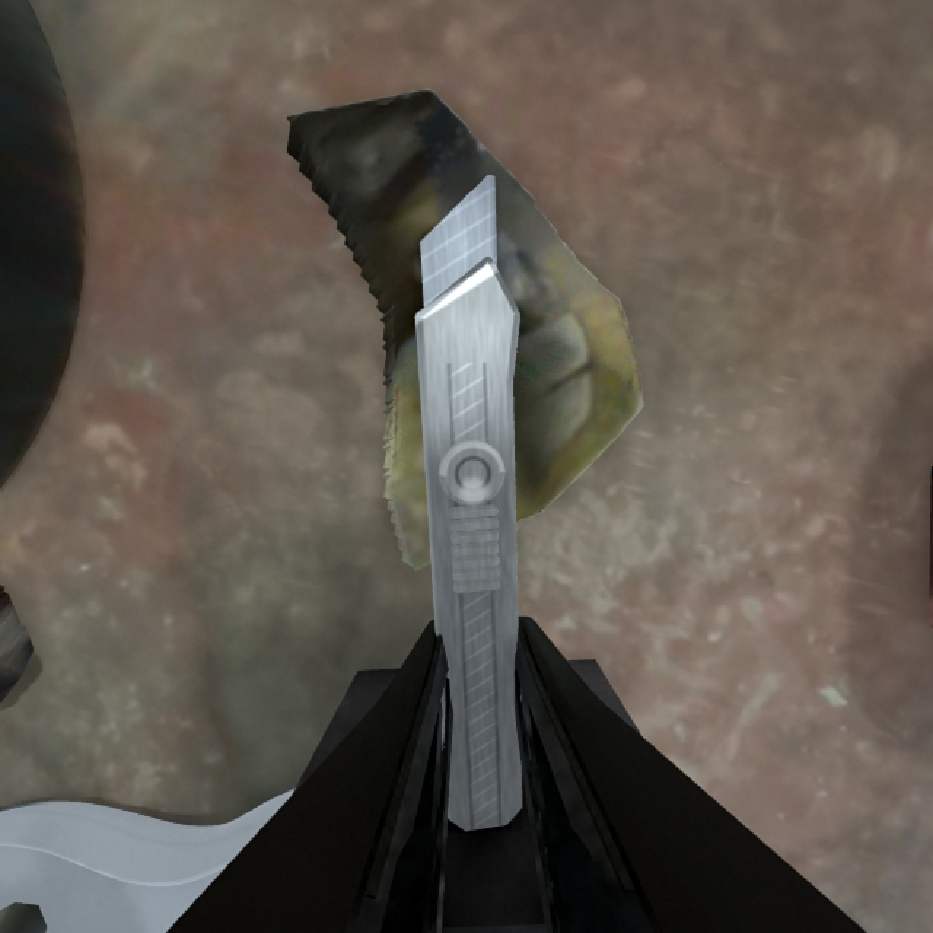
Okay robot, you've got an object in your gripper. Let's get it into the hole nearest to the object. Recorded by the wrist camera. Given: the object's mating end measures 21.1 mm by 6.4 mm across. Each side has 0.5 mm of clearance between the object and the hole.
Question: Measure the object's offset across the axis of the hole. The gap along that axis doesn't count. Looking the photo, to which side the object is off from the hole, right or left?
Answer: Right

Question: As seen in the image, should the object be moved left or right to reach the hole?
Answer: Left

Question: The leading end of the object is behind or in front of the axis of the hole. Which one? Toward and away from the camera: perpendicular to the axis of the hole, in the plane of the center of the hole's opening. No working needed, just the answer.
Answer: in front

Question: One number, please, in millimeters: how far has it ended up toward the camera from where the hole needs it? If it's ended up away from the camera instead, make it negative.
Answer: +1.1 mm

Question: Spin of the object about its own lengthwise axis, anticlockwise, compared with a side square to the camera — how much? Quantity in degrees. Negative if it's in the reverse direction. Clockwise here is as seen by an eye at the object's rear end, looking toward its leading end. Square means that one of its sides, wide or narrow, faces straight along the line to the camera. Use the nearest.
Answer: 6.3

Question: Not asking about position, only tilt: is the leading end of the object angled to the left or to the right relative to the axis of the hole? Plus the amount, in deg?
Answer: left, 0.9°

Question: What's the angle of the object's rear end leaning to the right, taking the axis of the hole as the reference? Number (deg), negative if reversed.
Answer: 0.9

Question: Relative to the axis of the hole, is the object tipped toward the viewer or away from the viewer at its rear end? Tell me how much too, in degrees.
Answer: toward, 7.1°

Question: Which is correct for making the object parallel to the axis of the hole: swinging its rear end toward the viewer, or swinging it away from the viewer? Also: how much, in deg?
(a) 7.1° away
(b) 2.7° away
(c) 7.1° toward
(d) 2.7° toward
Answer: a

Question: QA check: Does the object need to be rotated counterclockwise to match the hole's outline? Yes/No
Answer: No

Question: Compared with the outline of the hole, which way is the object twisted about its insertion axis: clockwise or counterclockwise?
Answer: It's twisted counterclockwise.
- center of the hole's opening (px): (474,815)
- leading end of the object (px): (484,817)
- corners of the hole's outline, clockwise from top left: (437,803), (511,800), (514,828), (434,831)
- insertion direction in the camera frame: [0.06, 1.00, 0.03]

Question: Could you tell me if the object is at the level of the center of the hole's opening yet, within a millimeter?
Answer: yes
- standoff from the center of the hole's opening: 0.6 mm
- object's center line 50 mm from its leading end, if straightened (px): (474,644)
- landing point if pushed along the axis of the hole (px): (484,819)
